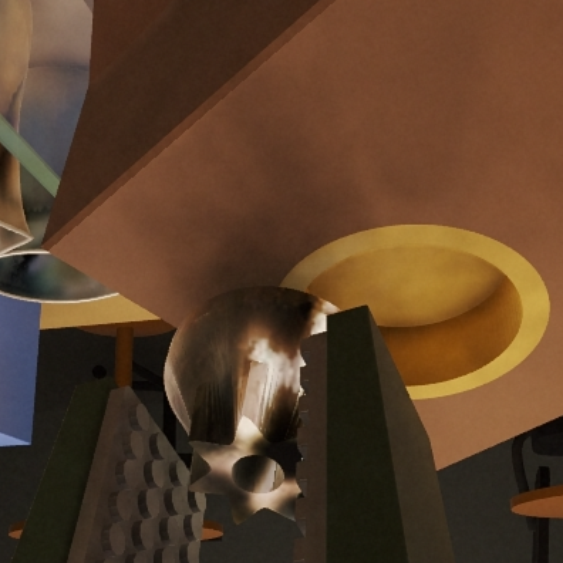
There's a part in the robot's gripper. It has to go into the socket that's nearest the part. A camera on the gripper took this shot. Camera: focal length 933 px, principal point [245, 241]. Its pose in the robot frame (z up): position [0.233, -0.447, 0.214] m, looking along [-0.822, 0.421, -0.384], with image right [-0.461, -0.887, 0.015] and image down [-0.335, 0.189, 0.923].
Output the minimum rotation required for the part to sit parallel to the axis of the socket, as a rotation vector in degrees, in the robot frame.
[-4, -14, 0]

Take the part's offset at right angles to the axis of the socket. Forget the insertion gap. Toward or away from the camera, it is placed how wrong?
Too far away from the camera

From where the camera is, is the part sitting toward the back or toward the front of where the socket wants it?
back

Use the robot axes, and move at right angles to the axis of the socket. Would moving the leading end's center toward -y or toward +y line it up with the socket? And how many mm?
17.0 mm -y

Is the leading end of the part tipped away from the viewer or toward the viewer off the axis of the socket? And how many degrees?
15° away

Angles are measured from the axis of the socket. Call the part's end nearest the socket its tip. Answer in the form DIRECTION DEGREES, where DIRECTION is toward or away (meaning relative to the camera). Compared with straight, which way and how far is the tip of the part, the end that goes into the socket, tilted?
away 15

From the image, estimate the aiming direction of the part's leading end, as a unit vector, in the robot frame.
[-0.57, 0.16, -0.80]
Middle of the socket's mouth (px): [407, 321]
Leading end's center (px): [271, 372]
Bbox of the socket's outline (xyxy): [296, 244, 522, 386]
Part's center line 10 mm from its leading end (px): [264, 425]
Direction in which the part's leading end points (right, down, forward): [0.11, -0.52, 0.85]
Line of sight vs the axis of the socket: 51°
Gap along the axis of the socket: 7.3 mm
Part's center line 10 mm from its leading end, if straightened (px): [267, 439]
